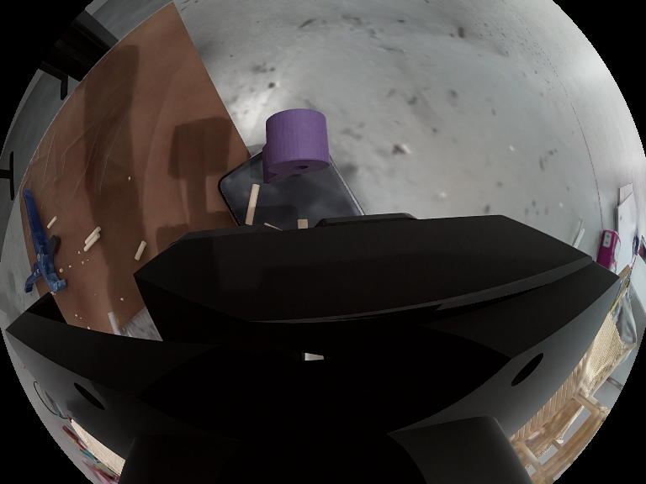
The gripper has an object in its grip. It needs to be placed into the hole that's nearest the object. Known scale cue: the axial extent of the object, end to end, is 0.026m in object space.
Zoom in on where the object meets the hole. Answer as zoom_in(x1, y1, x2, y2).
zoom_in(250, 160, 360, 270)
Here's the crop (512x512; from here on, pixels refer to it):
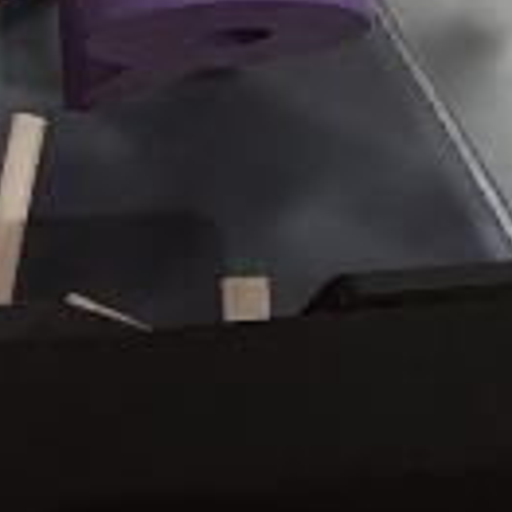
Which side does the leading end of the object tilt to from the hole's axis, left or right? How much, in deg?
0°
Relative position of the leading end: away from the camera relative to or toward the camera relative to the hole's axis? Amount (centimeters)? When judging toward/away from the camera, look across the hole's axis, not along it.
toward, 0.2 cm
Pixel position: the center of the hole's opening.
(228, 37)
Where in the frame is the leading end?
(243, 277)
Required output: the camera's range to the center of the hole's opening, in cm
11.7 cm
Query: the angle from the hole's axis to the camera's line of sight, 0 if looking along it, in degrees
77°
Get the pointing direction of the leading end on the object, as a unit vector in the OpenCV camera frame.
[-0.08, -0.99, -0.10]
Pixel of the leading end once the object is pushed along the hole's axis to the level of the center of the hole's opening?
(225, 34)
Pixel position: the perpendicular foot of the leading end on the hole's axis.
(246, 277)
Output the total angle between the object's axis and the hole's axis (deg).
0°
